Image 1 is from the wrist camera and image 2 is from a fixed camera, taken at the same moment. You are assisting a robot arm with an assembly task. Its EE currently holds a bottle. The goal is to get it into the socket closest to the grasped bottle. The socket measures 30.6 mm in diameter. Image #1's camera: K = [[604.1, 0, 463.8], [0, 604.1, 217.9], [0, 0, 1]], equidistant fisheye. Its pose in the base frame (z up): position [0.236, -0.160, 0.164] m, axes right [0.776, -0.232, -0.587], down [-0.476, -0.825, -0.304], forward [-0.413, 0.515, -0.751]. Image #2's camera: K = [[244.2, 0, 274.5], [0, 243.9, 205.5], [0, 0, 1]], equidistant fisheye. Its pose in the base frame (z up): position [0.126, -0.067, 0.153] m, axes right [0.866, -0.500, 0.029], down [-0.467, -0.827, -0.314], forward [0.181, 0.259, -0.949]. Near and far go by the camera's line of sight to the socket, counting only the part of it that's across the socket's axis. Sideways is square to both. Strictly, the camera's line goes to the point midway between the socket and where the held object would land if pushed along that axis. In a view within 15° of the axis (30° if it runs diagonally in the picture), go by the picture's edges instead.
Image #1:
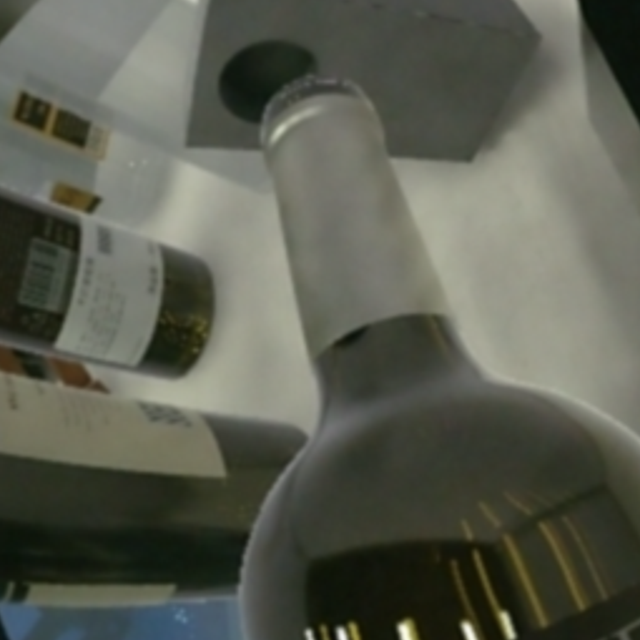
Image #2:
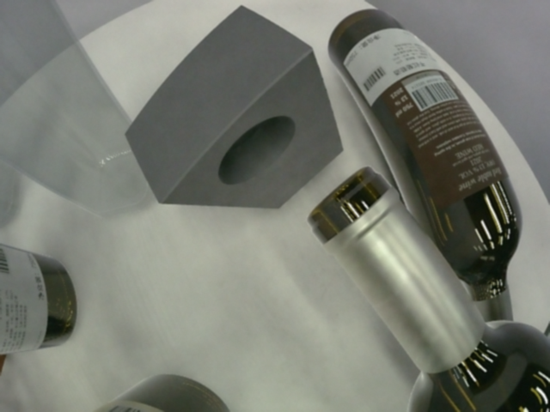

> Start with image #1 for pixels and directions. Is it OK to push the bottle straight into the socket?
Not yet. Shift the bottle 0.0102 m left and 0.0066 m to the far side. Then guide it straight in.
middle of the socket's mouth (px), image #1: [270, 84]
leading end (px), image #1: [315, 115]
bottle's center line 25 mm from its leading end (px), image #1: [335, 187]
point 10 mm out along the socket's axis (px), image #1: [273, 105]
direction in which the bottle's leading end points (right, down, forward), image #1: [-0.34, -0.76, 0.55]
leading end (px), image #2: [337, 192]
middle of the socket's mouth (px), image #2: [258, 152]
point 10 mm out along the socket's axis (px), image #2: [277, 174]
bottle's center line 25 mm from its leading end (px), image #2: [386, 252]
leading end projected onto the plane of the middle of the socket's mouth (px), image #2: [287, 137]
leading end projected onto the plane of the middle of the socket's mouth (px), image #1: [301, 58]
